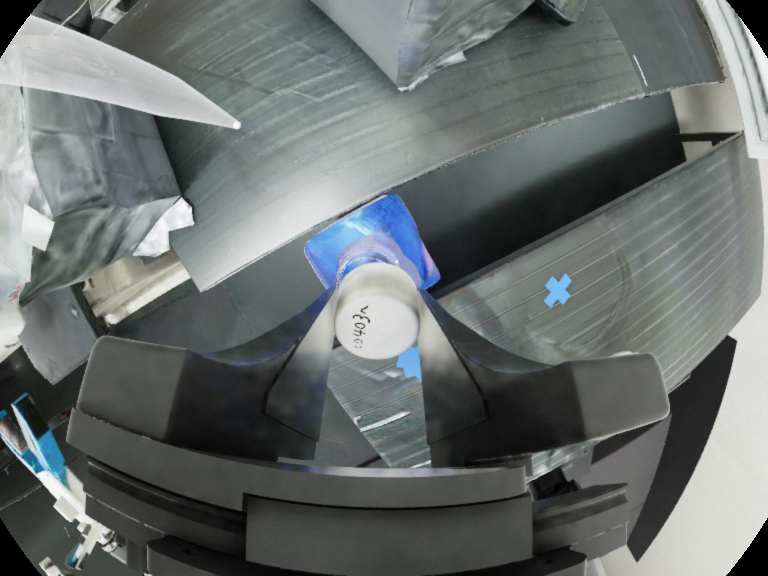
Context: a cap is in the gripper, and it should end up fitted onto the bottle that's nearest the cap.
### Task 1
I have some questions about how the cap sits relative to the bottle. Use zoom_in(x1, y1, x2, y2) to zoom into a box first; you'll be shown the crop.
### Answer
zoom_in(290, 200, 430, 340)
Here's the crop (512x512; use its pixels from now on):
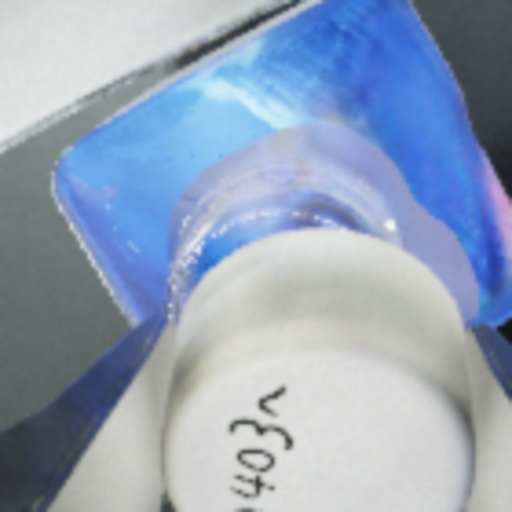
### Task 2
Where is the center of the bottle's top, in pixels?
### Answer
x=279, y=321
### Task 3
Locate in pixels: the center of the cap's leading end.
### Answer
x=320, y=357
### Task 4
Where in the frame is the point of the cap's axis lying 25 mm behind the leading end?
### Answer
x=318, y=472
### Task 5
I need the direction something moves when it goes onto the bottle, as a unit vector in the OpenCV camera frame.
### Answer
[-0.03, -0.30, 0.95]
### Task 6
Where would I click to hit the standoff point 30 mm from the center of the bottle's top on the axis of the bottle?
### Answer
x=272, y=398
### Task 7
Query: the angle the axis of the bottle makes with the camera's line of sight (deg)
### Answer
18 degrees
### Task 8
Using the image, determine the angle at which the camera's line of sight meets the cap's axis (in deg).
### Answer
34 degrees
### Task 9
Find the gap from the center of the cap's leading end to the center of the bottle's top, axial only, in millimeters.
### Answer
5.6 mm
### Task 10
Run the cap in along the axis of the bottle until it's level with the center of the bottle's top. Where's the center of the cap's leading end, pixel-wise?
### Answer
x=320, y=344
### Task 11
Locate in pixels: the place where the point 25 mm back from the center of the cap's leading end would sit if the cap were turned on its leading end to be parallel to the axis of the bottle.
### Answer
x=322, y=428
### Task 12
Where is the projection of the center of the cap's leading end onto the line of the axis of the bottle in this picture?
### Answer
x=278, y=333
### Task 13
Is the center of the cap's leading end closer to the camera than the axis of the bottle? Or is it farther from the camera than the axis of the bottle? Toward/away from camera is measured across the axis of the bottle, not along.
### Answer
farther
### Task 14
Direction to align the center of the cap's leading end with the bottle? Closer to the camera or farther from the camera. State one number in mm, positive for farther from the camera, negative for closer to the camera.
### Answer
-3.4
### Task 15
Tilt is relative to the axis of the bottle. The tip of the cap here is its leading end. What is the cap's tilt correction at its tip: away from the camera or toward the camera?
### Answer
The tip needs 14° away from the camera.
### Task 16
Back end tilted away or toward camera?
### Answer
away
